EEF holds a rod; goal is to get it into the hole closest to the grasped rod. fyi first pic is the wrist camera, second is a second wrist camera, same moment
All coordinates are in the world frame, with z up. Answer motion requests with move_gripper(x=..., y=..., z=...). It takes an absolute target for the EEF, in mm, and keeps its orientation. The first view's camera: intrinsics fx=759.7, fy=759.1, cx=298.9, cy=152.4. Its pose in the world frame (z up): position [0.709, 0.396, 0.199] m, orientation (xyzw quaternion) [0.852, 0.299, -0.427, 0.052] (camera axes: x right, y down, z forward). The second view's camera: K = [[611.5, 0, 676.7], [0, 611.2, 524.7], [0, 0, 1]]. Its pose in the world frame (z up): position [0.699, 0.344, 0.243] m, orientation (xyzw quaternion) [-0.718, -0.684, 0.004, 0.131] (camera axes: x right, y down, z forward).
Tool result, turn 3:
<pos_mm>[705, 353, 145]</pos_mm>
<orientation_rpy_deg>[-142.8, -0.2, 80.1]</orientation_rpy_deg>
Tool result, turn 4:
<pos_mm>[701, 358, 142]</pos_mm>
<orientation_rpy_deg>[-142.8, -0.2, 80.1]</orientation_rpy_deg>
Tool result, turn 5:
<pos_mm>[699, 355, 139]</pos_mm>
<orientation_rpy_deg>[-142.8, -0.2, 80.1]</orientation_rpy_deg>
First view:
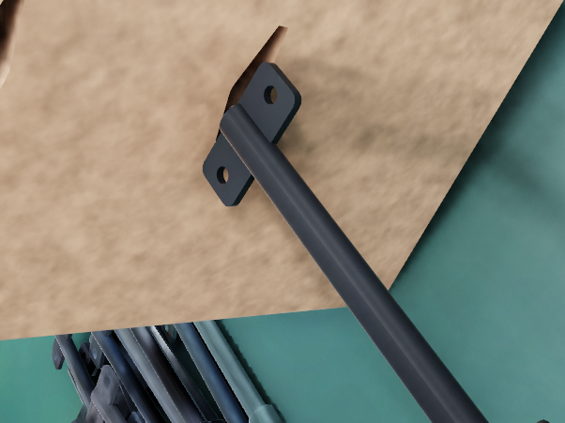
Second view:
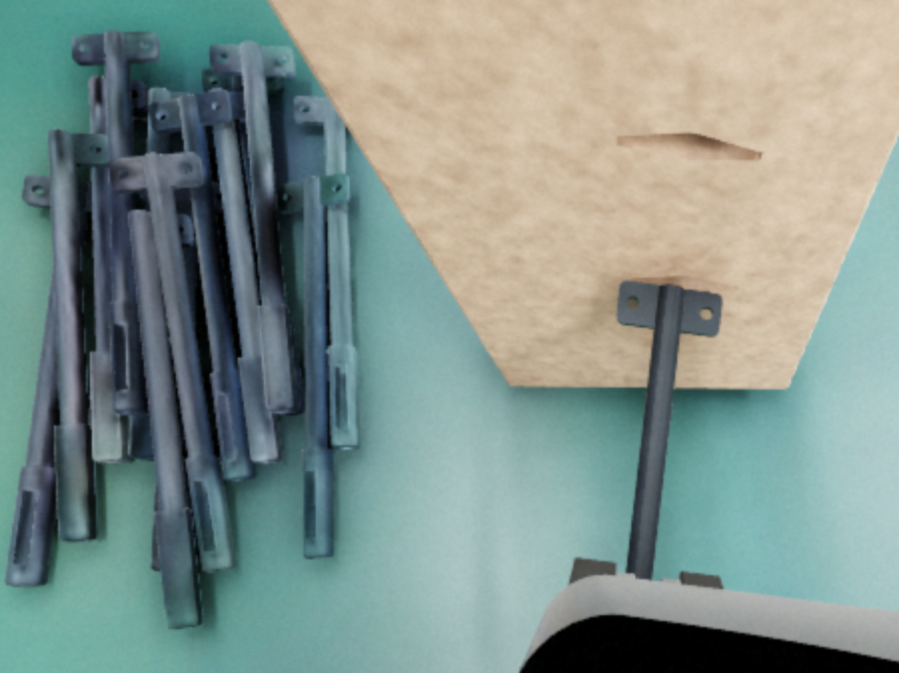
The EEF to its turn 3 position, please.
move_gripper(x=705, y=353, z=145)
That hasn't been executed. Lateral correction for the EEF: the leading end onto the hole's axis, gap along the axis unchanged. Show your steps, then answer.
Now at [699, 355, 139]
Move by [0, 3, -2]
x: 699 + 0 = 699
y: 355 + 3 = 358
z: 139 - 2 = 137
=> move_gripper(x=699, y=358, z=137)
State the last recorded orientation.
[-142.8, -0.2, 80.1]
